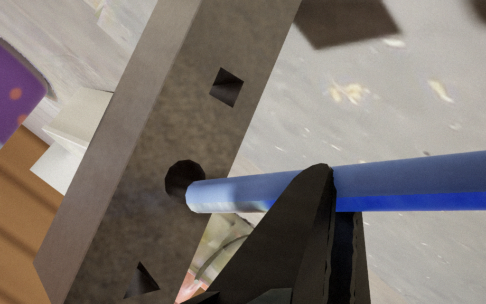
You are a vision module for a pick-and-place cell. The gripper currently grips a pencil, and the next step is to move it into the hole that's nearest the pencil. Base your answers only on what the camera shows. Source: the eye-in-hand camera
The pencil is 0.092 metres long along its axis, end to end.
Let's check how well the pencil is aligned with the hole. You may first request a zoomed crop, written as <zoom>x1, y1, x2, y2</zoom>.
<zoom>140, 120, 290, 270</zoom>
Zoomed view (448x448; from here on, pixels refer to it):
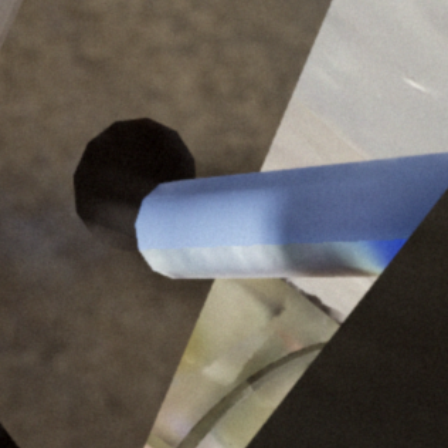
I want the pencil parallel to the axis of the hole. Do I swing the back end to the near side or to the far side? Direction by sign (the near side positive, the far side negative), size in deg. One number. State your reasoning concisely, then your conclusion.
Leading end at x=177, y=229
30 mm back along its center line: x=416, y=215
If it were straight, that would be at x=366, y=292
The difference has a component of 32.2 px to the far side
At about 12.07 px/mm, that's 32.2 / 12.07 = 2.7 mm
Its back end leans asin(2.7 / 30) = 5° that way, so its leading end points to the near side
=> 5
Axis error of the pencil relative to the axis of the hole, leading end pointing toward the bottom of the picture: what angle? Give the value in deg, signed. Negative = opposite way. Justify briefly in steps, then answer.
Leading end at x=177, y=229
30 mm back along its center line: x=416, y=215
If it were straight, that would be at x=366, y=292
The difference has a component of 89.2 px toward the top of the picture
At about 14.77 px/mm, that's 89.2 / 14.77 = 6.0 mm
Its back end leans asin(6.0 / 30) = 12° that way, so its leading end points toward the bottom of the picture
=> 12
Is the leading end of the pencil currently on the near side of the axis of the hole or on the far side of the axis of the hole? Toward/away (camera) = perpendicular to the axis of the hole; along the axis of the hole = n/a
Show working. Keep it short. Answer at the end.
Leading end at x=177, y=229, hole at x=136, y=184
Gap along the axis ≈ 8.6 mm
Pushed straight in, it lands at x=136, y=215
Its miss has a component of 9.8 px to the far side
Scale that way ≈ 10.07 px/mm
Offset = 9.8 / 10.07 = 1.0 mm
=> far side
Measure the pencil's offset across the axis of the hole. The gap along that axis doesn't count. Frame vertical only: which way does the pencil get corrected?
Toward the top
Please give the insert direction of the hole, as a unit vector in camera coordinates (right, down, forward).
[-0.50, -0.06, 0.86]
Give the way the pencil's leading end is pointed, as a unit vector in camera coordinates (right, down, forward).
[-0.62, 0.11, 0.78]
